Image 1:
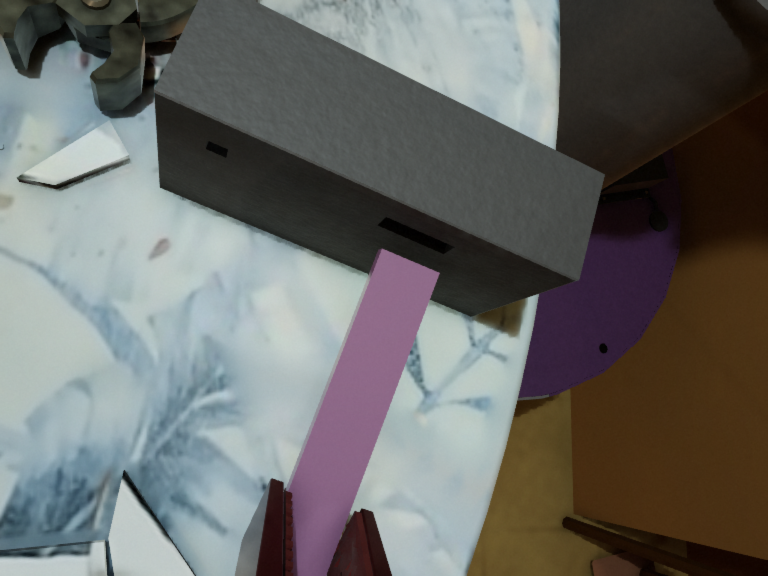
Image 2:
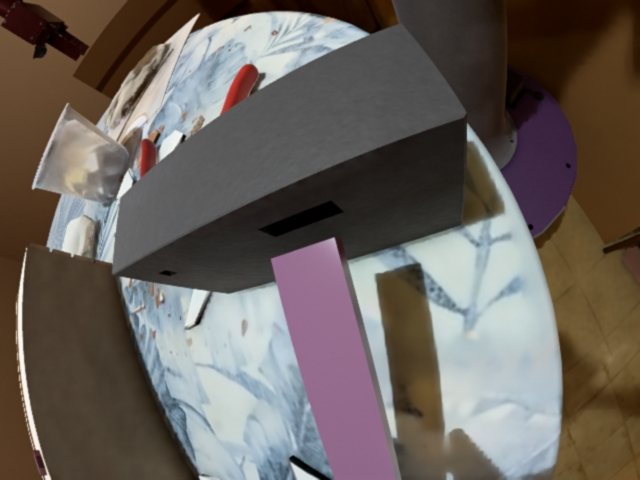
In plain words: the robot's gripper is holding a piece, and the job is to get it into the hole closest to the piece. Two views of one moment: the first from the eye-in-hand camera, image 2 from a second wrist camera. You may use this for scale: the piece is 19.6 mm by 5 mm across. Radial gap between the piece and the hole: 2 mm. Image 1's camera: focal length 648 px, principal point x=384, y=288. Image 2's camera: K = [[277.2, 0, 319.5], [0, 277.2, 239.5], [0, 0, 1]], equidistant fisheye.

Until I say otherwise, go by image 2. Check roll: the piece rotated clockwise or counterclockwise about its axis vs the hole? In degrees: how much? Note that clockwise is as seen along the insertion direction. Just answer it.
0.4° counterclockwise
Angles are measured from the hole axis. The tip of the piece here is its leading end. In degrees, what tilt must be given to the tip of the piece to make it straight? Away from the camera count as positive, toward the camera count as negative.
+9.7°
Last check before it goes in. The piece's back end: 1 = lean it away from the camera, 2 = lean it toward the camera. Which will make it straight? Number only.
2
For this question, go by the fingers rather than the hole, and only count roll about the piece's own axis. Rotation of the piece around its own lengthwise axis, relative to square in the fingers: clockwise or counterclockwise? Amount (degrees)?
1.3° counterclockwise
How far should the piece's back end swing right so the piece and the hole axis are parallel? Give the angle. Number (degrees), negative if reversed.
-5.0
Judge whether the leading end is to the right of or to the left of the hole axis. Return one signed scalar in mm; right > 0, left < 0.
0.1
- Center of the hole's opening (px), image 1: x=415, y=236
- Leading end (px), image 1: x=409, y=261
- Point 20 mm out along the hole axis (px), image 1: x=396, y=294
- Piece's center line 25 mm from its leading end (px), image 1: x=380, y=337
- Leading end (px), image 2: x=305, y=248
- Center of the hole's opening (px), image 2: x=300, y=220
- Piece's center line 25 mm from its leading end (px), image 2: x=328, y=339
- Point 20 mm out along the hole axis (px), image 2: x=311, y=290
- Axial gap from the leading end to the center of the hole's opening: 8.7 mm
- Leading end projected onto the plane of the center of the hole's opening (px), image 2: x=300, y=219
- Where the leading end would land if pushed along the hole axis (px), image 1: x=417, y=236
